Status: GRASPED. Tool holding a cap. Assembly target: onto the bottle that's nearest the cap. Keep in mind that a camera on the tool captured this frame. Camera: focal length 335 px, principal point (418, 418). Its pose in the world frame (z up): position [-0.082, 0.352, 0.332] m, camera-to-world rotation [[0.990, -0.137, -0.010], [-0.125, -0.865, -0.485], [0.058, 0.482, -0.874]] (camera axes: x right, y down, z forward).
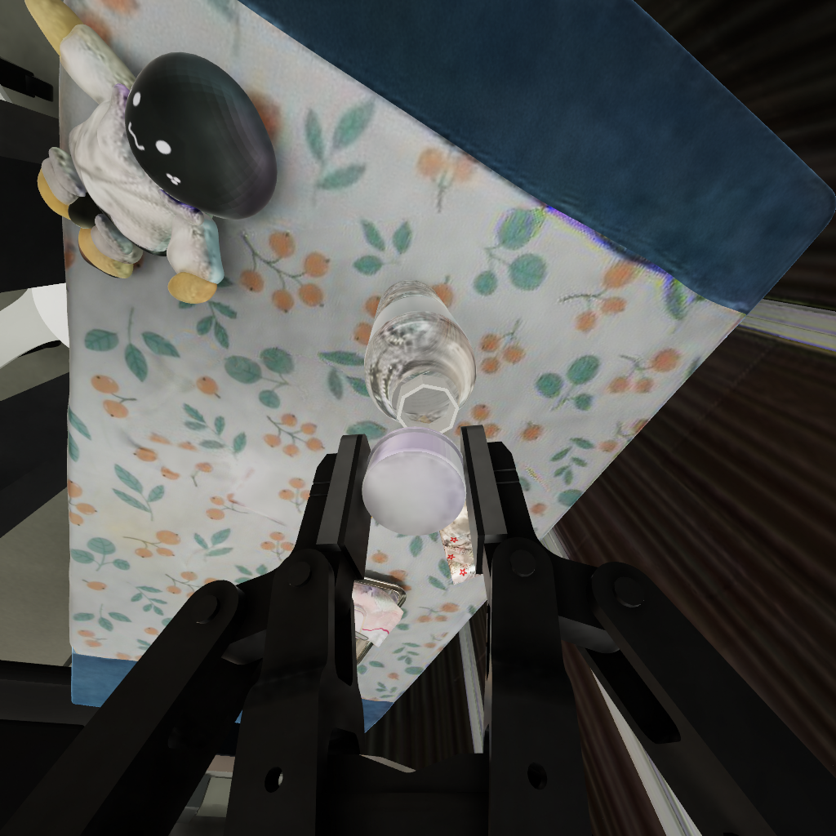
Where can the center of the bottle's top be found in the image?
(427, 412)

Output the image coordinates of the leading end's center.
(415, 470)

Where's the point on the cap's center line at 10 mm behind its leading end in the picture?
(414, 489)

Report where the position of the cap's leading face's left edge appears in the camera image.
(367, 474)

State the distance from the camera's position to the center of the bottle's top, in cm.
13.7 cm

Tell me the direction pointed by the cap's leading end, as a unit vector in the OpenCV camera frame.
[0.03, -0.40, 0.92]

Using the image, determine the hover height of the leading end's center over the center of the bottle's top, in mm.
35.2 mm

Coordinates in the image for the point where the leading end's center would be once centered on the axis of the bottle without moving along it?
(437, 464)

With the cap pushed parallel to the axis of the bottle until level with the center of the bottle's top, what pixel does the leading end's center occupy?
(411, 417)

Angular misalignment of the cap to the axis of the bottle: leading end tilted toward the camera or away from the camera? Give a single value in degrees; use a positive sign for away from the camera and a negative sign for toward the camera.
+6

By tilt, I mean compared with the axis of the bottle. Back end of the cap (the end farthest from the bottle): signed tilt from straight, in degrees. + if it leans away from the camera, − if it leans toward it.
-6°

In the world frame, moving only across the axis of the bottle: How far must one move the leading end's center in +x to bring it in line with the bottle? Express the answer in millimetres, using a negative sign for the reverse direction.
+7.0

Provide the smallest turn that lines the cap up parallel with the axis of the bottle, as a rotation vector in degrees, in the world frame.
[6, 4, 0]

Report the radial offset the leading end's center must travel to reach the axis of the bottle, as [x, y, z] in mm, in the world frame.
[7.0, 1.3, 0.0]

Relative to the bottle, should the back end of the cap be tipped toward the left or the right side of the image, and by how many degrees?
Toward the right side, 4 degrees

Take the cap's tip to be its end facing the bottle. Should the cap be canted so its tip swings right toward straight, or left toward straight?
Left

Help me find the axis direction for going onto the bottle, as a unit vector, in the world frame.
[0.00, 0.00, -1.00]

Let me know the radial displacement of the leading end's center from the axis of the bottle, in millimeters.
7.1 mm
